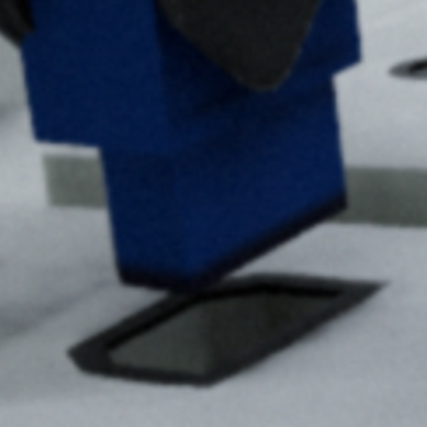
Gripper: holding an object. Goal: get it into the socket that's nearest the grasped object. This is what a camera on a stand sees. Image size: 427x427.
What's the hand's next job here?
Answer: Swing the object's tail end 4° further from the camera, pivoting on its lower end. Turn it 5° anticlockwise, as seen from its tail end. Shift the object 1 mm to the left and 2 mm nearer to the camera. Then slide it straight in.
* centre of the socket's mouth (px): (213, 324)
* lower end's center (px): (218, 242)
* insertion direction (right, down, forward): [0.15, 0.96, 0.25]
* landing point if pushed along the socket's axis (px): (226, 315)
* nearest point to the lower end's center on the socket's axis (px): (206, 250)
